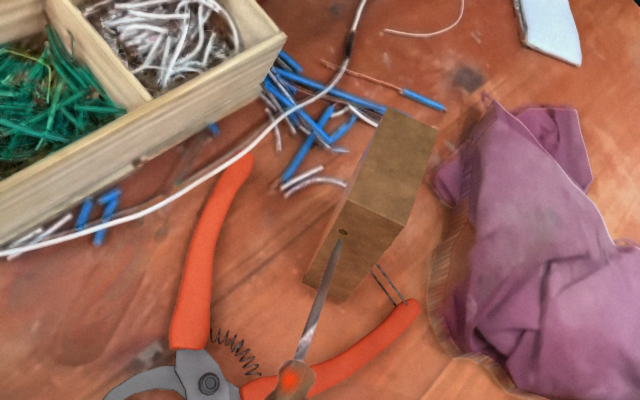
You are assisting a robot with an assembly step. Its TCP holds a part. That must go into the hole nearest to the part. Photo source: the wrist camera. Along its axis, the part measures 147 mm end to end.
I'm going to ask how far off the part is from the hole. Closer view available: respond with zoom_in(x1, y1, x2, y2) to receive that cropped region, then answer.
zoom_in(280, 200, 390, 310)
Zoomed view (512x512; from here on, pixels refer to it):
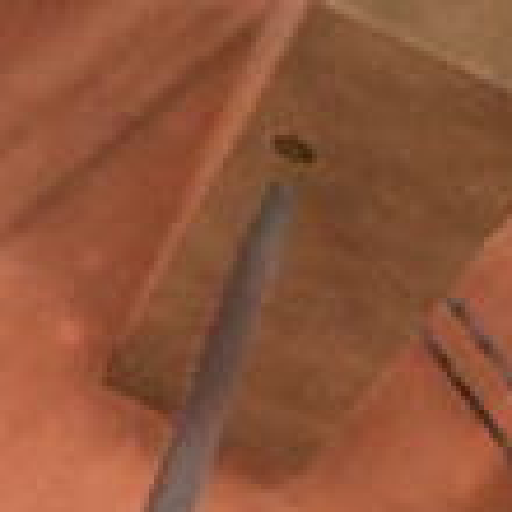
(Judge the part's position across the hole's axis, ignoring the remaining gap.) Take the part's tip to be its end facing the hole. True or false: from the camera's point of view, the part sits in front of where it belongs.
True
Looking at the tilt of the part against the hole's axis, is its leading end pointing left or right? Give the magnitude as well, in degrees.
Left, 3°
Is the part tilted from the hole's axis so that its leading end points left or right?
Left
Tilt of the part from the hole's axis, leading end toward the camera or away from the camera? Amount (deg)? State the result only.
Away, 9°
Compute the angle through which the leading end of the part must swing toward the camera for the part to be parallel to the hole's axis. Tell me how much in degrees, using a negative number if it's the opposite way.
9
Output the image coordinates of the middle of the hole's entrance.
(293, 149)
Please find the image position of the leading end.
(280, 188)
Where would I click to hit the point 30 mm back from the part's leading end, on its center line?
(199, 427)
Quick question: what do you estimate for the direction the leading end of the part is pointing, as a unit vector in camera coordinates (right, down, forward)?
[0.27, -0.69, 0.67]
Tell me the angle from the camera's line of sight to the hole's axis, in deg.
59°
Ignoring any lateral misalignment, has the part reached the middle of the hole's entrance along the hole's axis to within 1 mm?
No
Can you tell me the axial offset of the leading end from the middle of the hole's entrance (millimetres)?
6.9 mm
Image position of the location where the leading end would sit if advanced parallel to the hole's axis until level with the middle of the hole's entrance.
(303, 135)
